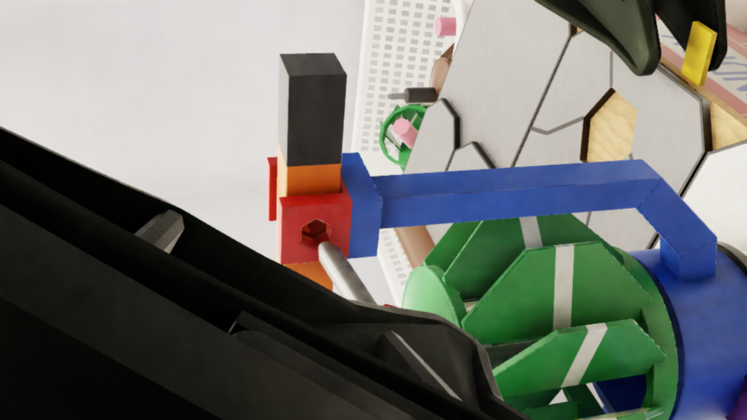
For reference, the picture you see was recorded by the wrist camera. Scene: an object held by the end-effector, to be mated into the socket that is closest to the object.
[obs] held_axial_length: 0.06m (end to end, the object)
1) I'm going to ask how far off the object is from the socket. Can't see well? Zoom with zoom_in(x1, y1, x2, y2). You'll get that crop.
zoom_in(270, 220, 380, 330)
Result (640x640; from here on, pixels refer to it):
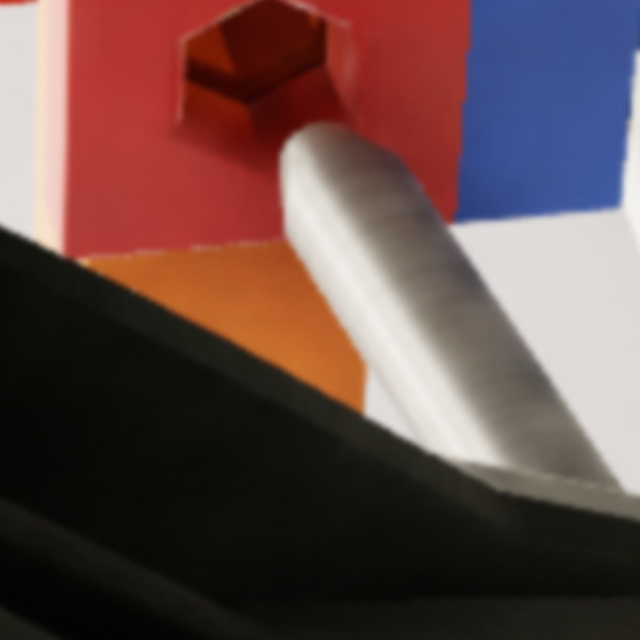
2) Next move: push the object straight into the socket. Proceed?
No. Swing the object's rear end 9° left and 5° to the near side, pivoting on its leading end. Move the object 1.0 mm left and 2.1 mm to the near side. Then slide it straight in.
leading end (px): (314, 149)
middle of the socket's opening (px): (267, 83)
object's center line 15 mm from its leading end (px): (451, 361)
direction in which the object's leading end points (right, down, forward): [-0.42, -0.55, 0.72]
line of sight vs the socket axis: 37°
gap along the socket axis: 2.9 mm
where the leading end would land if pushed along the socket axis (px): (300, 111)
